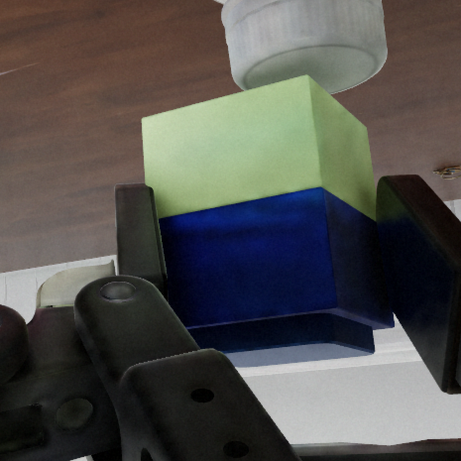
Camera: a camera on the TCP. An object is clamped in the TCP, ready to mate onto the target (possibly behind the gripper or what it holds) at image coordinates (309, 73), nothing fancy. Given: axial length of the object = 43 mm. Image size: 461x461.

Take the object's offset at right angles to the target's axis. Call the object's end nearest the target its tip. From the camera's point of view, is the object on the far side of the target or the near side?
The far side
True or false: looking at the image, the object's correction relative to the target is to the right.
True
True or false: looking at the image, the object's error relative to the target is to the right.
False
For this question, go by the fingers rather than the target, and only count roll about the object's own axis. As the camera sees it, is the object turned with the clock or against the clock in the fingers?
against
